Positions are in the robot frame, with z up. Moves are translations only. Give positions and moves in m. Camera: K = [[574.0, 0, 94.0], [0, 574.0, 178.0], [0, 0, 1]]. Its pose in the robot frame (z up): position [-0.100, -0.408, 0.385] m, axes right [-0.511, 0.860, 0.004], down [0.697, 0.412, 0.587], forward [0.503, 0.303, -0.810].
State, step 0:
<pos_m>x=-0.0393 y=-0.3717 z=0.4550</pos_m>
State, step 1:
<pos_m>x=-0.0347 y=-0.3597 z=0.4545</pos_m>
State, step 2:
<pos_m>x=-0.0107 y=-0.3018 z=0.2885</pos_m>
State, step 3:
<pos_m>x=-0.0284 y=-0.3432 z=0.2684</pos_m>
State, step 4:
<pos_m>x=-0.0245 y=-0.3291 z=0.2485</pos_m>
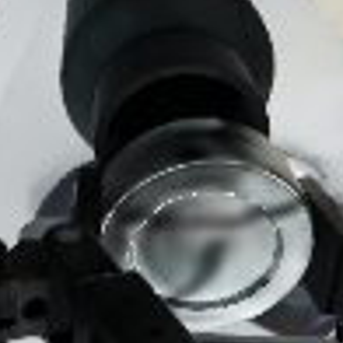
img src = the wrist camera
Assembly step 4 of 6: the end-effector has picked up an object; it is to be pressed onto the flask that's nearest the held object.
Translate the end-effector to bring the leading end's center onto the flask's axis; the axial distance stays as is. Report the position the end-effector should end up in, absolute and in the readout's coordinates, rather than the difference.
x=-0.0371 y=-0.3418 z=0.2485
